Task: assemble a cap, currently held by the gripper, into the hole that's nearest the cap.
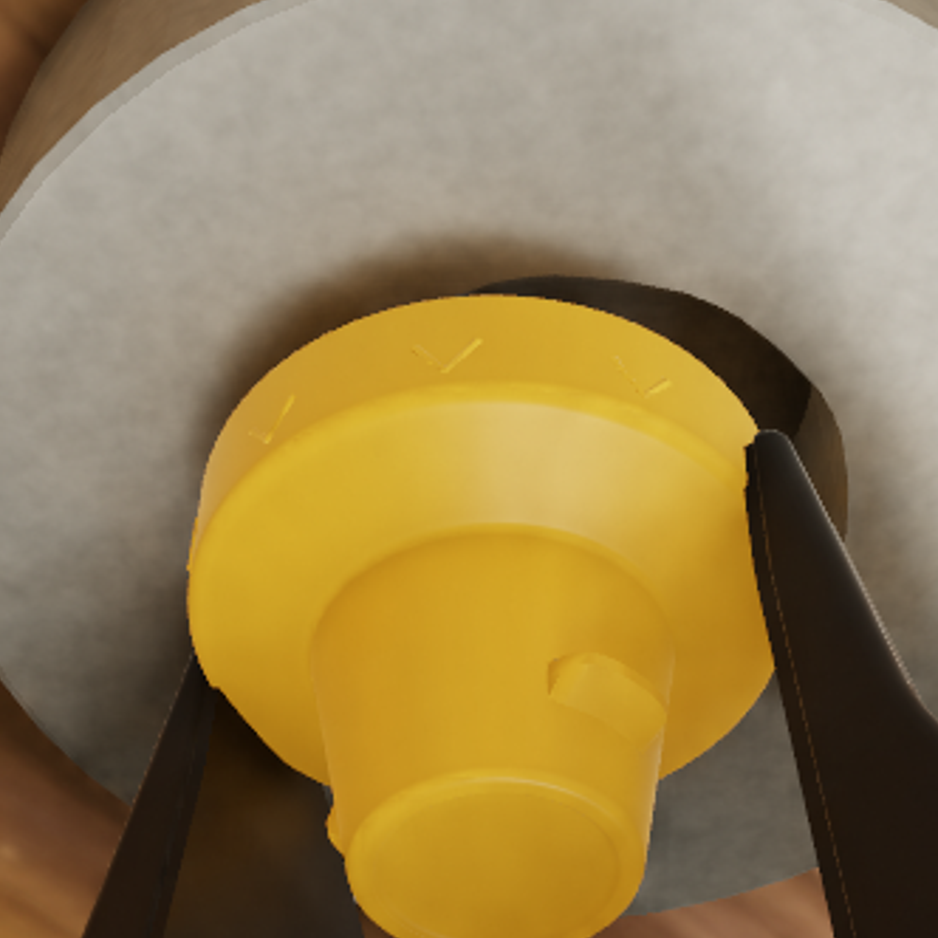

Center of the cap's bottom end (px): [491, 526]
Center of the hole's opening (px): [561, 520]
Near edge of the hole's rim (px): [549, 275]
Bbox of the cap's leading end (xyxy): [202, 293, 777, 721]
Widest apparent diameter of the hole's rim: 580 px
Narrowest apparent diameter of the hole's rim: 448 px
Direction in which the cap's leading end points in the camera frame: [-0.05, -0.64, 0.76]
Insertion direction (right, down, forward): [-0.06, -0.60, 0.80]

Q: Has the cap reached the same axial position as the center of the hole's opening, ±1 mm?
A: No
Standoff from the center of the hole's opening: 0.72 cm
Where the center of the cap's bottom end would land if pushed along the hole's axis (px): [488, 463]

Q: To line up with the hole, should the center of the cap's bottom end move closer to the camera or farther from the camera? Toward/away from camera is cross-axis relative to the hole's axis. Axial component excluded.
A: Farther

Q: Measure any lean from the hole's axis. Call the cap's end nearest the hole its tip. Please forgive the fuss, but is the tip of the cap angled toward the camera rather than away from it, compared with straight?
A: Yes

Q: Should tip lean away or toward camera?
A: away

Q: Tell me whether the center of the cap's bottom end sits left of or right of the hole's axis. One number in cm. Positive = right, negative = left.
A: -0.51

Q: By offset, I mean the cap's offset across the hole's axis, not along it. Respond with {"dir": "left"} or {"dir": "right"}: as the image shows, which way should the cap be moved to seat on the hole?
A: {"dir": "right"}
